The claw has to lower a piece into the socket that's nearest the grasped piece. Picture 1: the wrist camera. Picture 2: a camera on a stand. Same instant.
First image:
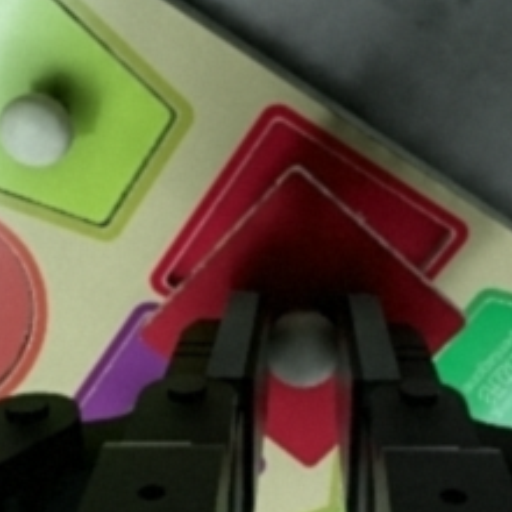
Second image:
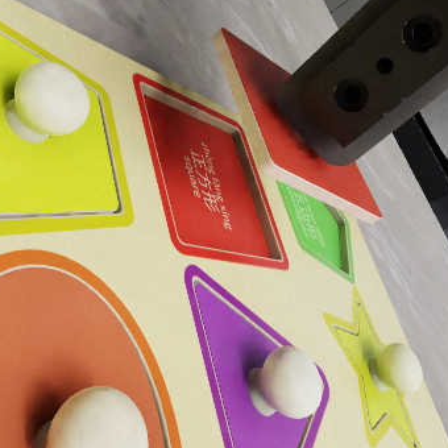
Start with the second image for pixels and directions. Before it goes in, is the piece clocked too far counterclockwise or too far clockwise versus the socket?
clockwise
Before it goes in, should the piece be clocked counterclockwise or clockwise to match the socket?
counterclockwise
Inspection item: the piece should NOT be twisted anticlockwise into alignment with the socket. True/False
False
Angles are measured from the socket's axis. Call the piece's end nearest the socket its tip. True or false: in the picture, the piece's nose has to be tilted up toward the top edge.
True
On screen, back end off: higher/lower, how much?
Higher, 6°
